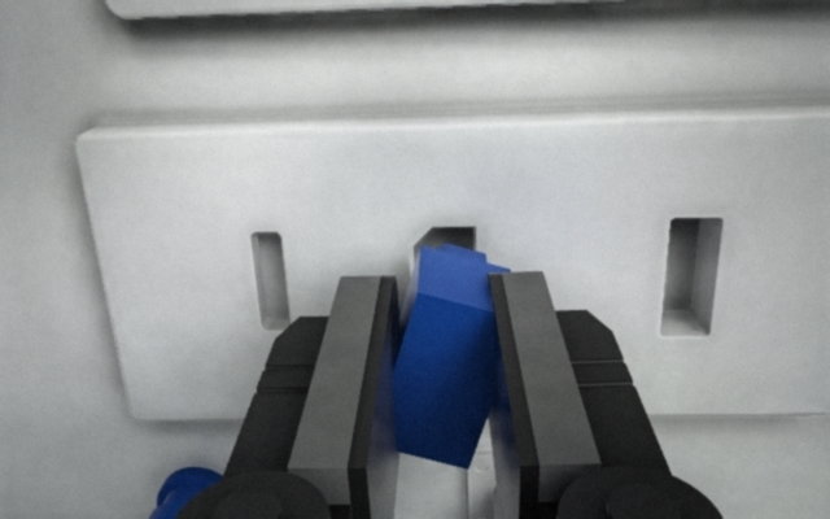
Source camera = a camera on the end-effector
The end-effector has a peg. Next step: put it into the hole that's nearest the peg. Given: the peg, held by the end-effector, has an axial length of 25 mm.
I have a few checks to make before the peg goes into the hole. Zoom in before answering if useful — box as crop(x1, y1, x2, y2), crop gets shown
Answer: crop(290, 190, 590, 490)
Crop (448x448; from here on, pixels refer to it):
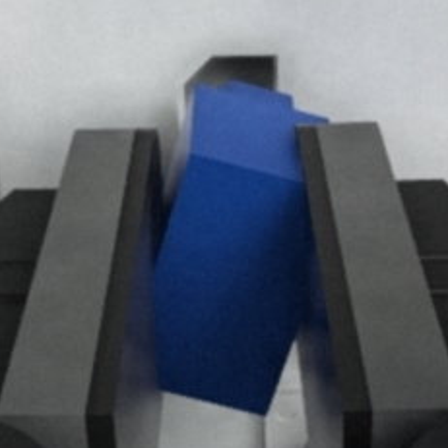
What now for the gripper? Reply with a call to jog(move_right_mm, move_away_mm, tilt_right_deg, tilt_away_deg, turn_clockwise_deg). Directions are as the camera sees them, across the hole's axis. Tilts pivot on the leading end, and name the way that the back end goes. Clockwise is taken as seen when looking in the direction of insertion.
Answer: jog(-0.1, 0.2, -1, 1, 0)
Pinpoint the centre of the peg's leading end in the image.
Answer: (228, 160)
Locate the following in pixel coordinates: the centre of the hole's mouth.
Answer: (228, 142)
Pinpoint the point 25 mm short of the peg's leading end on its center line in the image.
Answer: (229, 288)
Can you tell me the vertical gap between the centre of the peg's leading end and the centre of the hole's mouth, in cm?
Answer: 0.5 cm
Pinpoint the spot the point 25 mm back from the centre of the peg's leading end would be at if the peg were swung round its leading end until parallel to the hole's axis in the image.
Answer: (225, 291)
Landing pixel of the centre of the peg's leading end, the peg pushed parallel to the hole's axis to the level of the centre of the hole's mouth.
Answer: (229, 140)
